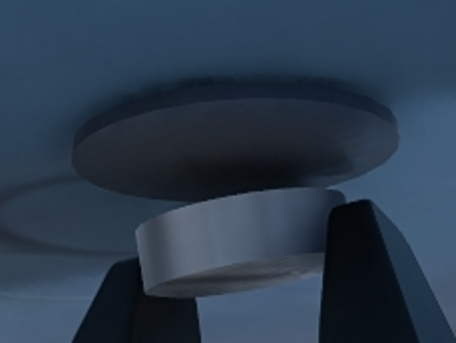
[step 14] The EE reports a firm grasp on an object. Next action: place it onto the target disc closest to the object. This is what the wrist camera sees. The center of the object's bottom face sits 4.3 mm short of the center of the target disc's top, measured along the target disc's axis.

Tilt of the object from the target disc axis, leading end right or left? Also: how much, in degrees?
Left, 6 degrees

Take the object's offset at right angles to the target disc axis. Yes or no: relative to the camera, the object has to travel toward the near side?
Yes

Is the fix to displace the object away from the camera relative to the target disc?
No

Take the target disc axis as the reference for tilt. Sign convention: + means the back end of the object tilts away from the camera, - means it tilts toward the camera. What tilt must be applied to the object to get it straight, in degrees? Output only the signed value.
-5

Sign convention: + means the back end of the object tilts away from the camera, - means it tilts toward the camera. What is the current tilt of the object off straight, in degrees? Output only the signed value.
+5

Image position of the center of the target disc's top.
(234, 156)

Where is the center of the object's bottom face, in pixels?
(240, 215)

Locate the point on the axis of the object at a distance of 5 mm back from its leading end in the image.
(249, 267)

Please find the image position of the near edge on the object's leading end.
(239, 194)

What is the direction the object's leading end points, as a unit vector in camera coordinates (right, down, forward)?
[-0.16, -0.97, 0.19]

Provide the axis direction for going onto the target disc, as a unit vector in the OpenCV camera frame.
[-0.05, -0.96, 0.26]

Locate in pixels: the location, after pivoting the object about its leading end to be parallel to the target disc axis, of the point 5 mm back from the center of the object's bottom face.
(243, 267)

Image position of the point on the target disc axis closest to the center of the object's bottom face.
(237, 201)

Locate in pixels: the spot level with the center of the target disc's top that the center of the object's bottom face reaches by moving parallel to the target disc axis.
(237, 172)
